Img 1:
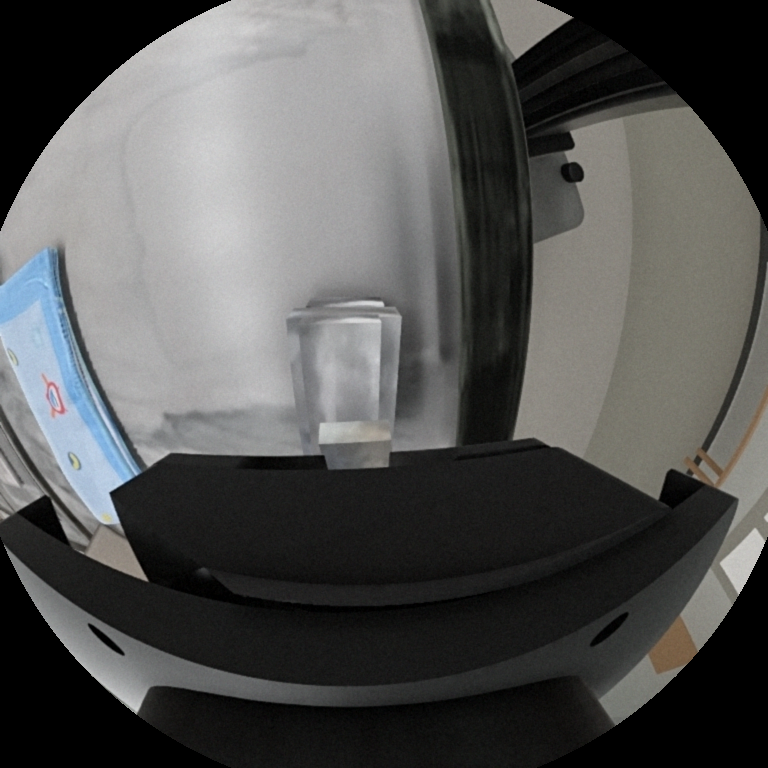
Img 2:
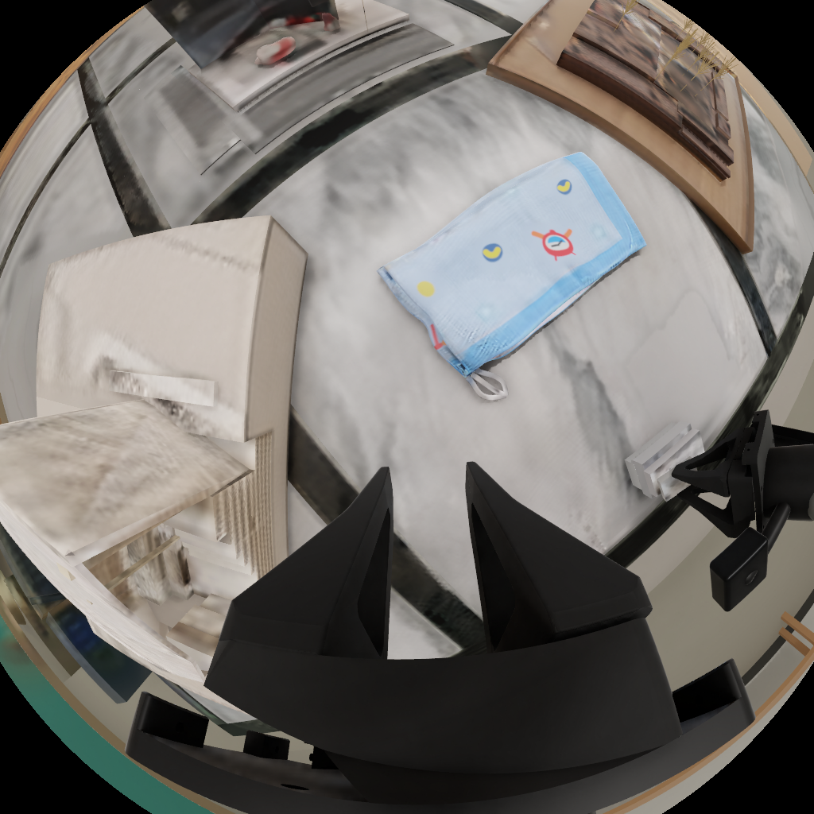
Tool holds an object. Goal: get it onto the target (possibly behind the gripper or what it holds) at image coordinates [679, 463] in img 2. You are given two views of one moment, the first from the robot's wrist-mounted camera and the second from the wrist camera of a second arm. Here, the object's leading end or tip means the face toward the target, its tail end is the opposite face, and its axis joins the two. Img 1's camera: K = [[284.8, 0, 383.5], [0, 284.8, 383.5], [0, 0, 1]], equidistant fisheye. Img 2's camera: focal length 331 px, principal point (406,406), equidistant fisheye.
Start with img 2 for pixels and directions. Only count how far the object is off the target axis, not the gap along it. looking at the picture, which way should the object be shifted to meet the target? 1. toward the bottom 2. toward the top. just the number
2

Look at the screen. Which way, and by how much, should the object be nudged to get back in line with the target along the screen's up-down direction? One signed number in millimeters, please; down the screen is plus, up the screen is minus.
-13.8 mm

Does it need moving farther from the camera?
Yes.

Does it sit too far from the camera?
No.

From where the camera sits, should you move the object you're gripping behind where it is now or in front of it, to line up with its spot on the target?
Behind

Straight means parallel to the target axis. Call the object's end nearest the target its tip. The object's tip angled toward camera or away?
away

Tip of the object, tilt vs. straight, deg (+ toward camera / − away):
-10.1°

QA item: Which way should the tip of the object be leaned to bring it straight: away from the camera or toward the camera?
The tip should be leaned 10.1° toward the camera.

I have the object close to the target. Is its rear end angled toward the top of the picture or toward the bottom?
Bottom

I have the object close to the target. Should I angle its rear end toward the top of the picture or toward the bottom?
Top

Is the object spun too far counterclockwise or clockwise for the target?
Counterclockwise
